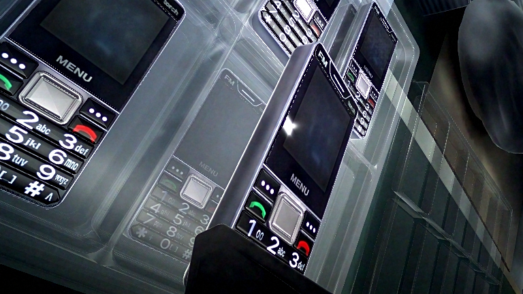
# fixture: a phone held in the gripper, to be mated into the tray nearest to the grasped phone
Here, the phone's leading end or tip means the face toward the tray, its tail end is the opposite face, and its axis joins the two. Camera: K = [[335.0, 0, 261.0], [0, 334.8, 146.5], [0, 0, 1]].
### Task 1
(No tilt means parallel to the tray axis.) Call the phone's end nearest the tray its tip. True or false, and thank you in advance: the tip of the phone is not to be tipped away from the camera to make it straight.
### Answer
False

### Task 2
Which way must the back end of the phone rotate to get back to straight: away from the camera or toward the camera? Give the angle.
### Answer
Toward the camera, 7.9°

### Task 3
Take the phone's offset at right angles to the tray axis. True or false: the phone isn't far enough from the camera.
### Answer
True

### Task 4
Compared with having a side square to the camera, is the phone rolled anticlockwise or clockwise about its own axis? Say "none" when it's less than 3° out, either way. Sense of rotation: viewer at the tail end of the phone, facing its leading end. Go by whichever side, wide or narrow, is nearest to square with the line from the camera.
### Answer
clockwise

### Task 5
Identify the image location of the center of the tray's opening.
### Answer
(238, 169)

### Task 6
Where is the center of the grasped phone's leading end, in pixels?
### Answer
(276, 175)

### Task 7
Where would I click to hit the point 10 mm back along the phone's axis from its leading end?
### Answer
(294, 176)

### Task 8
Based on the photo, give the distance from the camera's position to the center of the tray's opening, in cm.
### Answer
19.5 cm

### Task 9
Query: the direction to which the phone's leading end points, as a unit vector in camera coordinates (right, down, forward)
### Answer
[-0.74, 0.00, 0.67]

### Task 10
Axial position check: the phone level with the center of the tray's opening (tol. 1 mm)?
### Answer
no

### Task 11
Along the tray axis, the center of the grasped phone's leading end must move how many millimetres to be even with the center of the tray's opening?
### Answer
46.0 mm

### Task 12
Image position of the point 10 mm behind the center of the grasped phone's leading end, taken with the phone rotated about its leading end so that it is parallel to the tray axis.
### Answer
(292, 176)

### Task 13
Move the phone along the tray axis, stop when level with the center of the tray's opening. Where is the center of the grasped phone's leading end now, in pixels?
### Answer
(220, 170)

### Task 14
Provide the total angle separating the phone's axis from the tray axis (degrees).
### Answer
7.9
